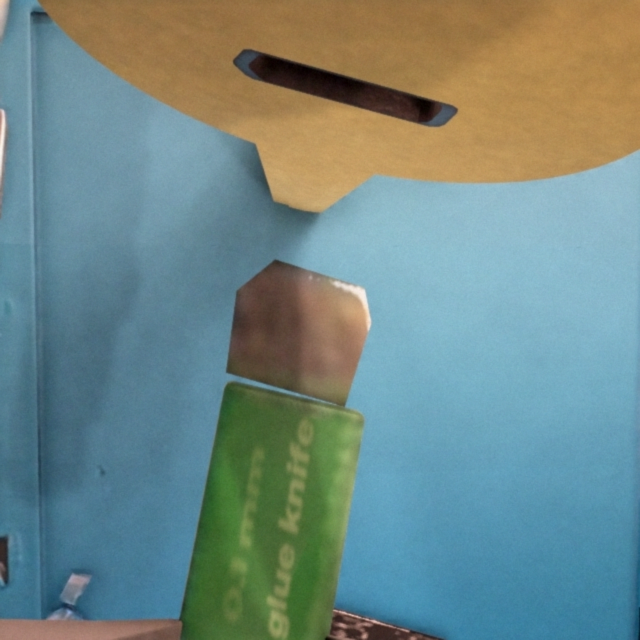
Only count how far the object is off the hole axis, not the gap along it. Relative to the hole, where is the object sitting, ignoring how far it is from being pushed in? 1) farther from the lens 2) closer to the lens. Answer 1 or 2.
1
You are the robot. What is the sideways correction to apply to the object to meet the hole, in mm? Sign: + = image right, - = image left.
-2 mm
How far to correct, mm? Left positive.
2 mm
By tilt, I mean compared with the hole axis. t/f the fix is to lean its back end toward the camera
false
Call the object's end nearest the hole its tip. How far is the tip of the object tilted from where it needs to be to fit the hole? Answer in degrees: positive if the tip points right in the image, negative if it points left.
-1.7°
